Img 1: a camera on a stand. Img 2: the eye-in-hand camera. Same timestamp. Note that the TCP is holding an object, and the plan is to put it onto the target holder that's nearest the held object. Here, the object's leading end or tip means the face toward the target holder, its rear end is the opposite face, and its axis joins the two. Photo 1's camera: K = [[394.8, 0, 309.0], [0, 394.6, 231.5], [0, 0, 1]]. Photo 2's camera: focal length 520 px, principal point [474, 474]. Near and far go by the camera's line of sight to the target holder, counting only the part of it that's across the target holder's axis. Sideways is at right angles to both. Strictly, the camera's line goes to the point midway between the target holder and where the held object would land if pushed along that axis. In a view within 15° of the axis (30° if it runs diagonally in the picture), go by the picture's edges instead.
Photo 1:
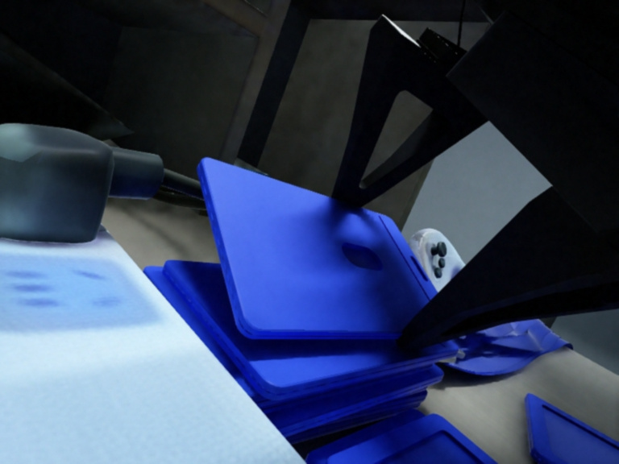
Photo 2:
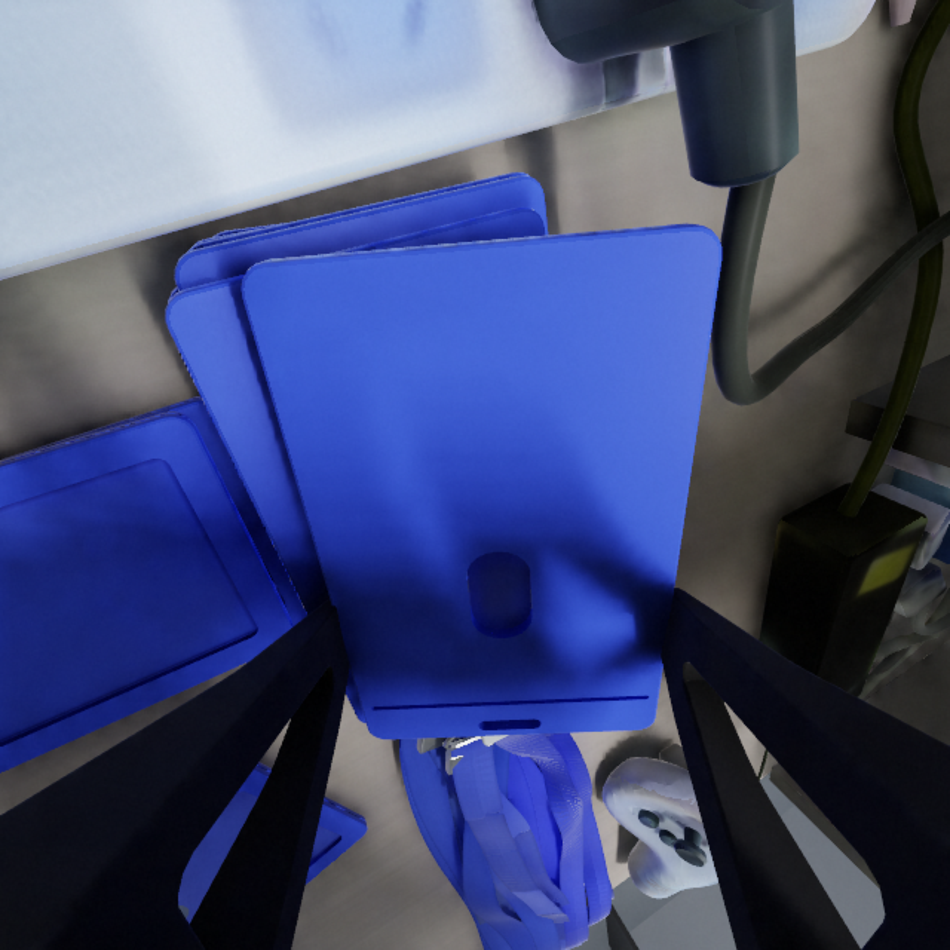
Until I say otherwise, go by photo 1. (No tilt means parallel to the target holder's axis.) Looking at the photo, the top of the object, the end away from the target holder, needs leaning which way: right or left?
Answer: left
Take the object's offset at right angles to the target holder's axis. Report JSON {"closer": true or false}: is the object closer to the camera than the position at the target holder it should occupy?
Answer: {"closer": false}
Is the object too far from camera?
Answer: Yes
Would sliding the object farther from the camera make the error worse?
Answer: Yes
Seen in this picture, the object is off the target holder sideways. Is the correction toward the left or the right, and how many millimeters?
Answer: Toward the right, 4 mm
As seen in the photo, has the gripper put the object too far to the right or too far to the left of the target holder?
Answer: It has put it too far to the left.
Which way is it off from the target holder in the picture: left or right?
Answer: Left
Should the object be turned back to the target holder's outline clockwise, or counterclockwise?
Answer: counterclockwise
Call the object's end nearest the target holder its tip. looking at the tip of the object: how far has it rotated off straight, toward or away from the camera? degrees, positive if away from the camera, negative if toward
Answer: +18°
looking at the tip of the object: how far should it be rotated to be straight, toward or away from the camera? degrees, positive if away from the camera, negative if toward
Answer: -18°
